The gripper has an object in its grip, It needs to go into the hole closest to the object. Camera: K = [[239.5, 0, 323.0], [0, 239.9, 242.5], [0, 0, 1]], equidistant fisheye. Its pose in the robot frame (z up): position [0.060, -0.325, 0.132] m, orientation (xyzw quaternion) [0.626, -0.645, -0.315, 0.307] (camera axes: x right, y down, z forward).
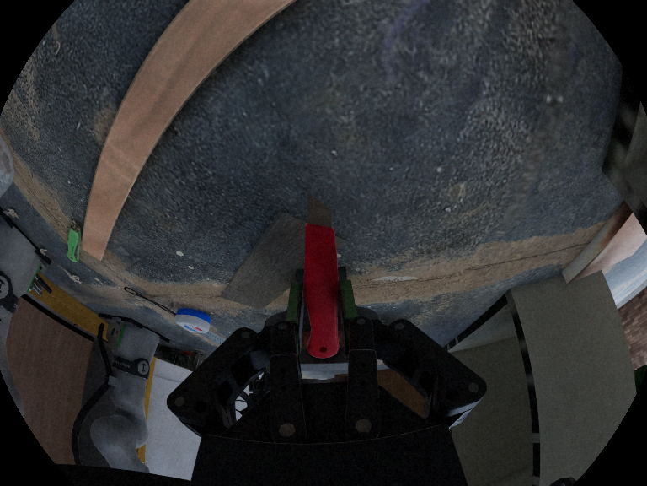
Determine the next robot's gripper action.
Swing the object's tail end 24 degrees toward the bottom of the picture, pivoting on its leading end. Move the object 14.5 mm toward the top of the picture. Then push it straight in.

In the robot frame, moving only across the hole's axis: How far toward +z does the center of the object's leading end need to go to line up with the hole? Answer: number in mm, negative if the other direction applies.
-14.5

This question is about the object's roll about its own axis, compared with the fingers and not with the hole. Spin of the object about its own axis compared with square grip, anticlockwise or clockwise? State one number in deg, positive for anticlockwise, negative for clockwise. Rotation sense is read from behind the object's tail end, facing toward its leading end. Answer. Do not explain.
0

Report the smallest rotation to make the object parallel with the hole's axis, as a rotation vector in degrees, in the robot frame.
[0, -24, 0]

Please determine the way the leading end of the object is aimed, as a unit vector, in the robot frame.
[-0.91, 0.00, 0.41]

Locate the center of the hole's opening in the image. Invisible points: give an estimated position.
(322, 339)

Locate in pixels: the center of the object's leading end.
(323, 355)

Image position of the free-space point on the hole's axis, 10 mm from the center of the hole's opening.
(322, 337)

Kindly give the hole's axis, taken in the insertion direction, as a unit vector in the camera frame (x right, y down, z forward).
[0.03, 0.61, 0.79]

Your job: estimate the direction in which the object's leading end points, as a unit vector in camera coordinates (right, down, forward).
[0.02, 0.88, 0.47]

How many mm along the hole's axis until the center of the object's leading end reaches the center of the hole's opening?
Unclear from nearly end-on: about 0 to 5 mm. A side view would help.

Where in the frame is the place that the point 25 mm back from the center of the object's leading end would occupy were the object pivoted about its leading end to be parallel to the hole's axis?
(322, 349)

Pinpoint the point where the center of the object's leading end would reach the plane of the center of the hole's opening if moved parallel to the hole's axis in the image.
(323, 355)
